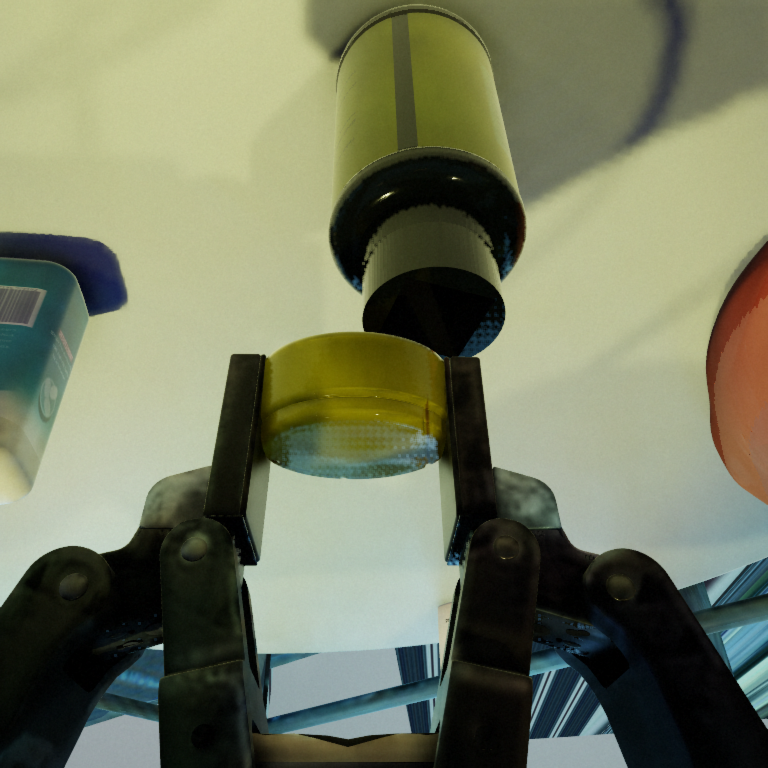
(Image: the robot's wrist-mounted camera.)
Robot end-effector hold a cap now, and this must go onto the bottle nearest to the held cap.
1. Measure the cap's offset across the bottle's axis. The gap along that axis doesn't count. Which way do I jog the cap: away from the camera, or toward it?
toward

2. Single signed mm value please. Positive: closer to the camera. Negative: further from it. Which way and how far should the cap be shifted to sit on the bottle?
0.6

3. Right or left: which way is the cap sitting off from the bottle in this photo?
left

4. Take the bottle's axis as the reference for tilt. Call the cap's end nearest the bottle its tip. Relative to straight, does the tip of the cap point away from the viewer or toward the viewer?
toward

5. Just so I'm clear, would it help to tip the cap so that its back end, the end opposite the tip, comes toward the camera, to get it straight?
Yes
